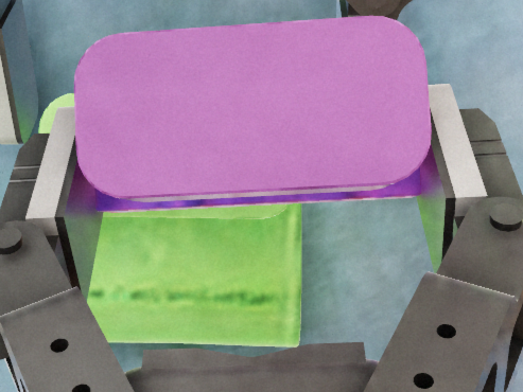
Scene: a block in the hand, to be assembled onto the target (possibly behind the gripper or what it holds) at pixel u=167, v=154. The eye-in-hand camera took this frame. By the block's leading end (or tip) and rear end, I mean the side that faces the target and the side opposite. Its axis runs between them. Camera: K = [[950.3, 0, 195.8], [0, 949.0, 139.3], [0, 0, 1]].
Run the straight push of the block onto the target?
Not yet. Roll the block 4° clockwise, as seen from its rear end. Move the block 20.6 mm left and 3.9 mm down in the image. Then slide it straight on.
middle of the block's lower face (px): (255, 131)
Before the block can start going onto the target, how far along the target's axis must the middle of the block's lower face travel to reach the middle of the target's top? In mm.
Unclear when looking along the axis: probably 2 to 25 mm. A side view would help.
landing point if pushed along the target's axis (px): (256, 137)
